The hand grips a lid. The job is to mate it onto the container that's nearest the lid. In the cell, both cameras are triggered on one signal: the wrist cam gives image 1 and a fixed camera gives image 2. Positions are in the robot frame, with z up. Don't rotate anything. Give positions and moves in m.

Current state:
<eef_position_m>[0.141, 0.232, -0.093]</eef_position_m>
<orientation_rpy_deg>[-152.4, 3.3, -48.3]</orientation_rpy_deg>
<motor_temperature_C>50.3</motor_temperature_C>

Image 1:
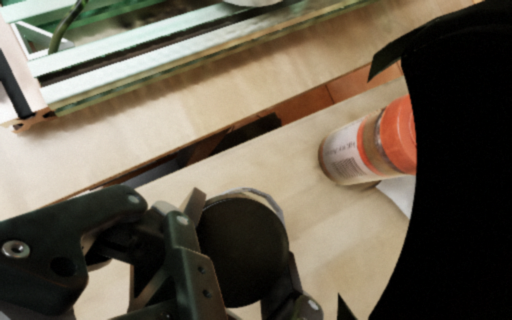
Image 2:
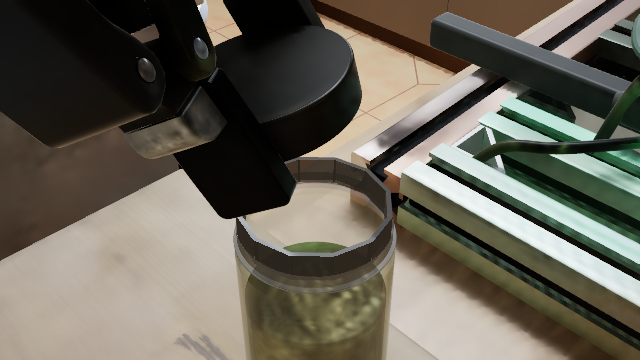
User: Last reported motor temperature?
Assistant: 50.3 C
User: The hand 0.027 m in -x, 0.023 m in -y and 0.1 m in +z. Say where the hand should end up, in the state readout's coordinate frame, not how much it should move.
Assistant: [0.114, 0.209, 0.007]
